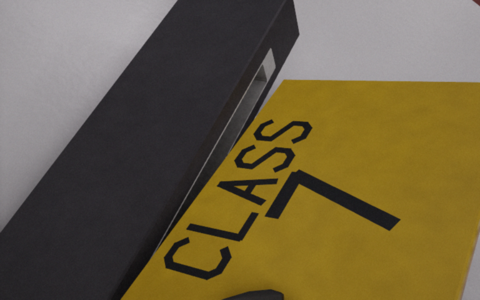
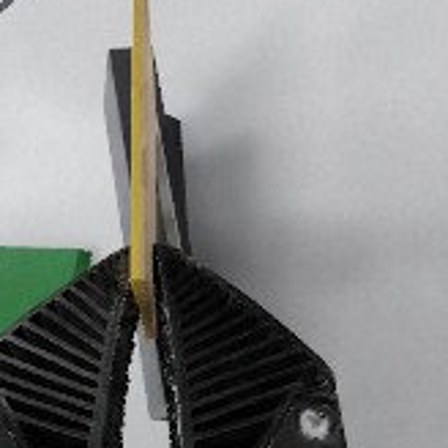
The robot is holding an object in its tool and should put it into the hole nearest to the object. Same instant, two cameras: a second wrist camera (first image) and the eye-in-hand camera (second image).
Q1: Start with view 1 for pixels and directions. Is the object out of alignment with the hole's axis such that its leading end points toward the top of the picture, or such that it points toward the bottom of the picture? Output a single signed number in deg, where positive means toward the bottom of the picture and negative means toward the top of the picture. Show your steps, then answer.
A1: Leading end at (209, 187)
50 mm back along its center line: (478, 231)
If it were straight, that would be at (478, 255)
The difference has a component of 21.8 px toward the top of the picture
At about 6.54 px/mm, that's 21.8 / 6.54 = 3.3 mm
Its tail end leans asin(3.3 / 50) = 4° that way, so its leading end points toward the bottom of the picture
Final answer: 4
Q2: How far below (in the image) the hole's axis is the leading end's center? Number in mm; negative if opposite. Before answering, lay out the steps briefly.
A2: Leading end at (209, 187), hole at (197, 193)
Gap along the axis ≈ 4.3 mm
Pushed straight in, it lands at (190, 182)
Its miss has a component of 9.2 px toward the top of the picture
Scale that way ≈ 4.84 px/mm
Offset = 9.2 / 4.84 = 1.9 mm
Final answer: -1.9
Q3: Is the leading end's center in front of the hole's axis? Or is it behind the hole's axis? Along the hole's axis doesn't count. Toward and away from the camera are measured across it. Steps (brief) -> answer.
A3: View 1: leading end at (209, 187), hole at (197, 193)
View 2: leading end at (150, 212), hole at (163, 217)
Let g be the gap along the axis, d the offset away from view 1's camera, and s the offset downward in view 1
s ≈ -1.9 mm
In view 1 it looks 1.9 mm out along the axis: 0.88 g + 0.48 d = 1.9
In view 2 it looks -3.8 mm across the axis (right is positive): 0.59 d + 0.81 s = -3.8
Solving: g = 4.2 mm, d = -3.8 mm
Final answer: In front
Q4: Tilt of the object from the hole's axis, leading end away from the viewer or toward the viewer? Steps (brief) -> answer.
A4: If it were straight, the object would be seen about 62° from end-on
It's seen about 53° from end-on
Its tail end leans 62 - 53 = 9° toward the viewer, so its leading end points away from the viewer
Final answer: Away
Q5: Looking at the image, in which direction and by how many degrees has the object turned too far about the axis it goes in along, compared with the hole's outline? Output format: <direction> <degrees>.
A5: clockwise 9
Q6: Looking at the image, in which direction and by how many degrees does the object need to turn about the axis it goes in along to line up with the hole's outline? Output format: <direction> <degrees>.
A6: counterclockwise 9
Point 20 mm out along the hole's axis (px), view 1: (284, 216)
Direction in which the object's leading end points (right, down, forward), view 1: [-0.82, -0.09, 0.56]
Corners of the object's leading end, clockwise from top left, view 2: (145, 100), (155, 100), (156, 339), (145, 339)
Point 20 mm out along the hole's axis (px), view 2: (174, 182)
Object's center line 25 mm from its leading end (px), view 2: (145, 169)
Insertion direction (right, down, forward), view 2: [-0.09, 0.37, 0.93]
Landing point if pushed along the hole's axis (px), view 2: (148, 219)
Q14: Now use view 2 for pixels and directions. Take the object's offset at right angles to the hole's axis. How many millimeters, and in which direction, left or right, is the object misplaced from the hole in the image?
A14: 3.9 mm, left
